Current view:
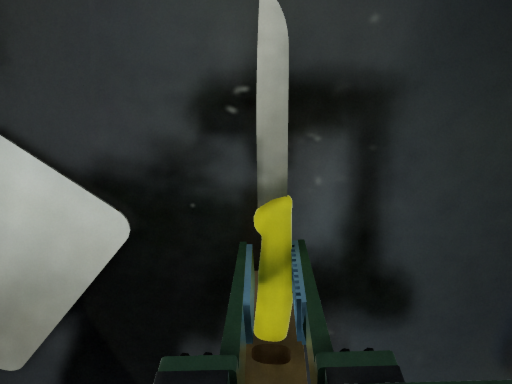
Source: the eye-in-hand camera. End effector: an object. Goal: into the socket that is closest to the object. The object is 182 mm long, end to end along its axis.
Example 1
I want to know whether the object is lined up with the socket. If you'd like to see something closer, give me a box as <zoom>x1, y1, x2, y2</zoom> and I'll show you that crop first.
<zoom>140, 184, 340, 384</zoom>
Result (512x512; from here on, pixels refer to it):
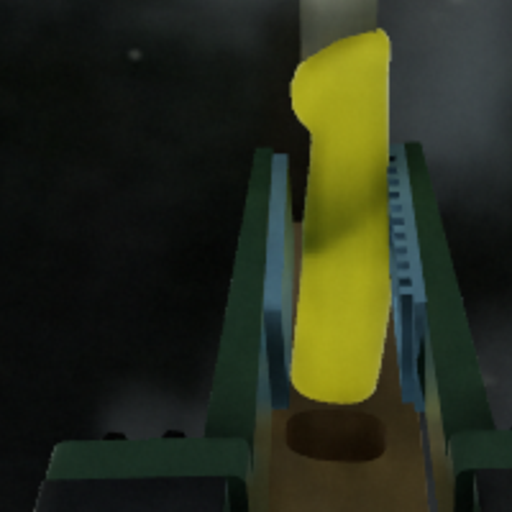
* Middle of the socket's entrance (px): [336, 434]
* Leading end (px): [336, 395]
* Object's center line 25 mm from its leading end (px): [340, 312]
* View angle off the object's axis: 42 degrees
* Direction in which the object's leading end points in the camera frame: [-0.01, 0.88, 0.47]
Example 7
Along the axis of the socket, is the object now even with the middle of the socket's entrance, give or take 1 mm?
No
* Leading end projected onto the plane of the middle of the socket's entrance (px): [334, 429]
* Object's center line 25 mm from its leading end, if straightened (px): [340, 313]
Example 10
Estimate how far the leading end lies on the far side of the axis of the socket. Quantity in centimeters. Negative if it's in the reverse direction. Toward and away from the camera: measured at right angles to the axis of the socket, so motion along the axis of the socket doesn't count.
+0.16
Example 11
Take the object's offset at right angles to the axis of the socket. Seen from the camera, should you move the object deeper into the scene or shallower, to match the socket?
Shallower
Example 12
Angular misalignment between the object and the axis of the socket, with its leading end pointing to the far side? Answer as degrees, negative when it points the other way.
0
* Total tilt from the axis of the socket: 0 degrees
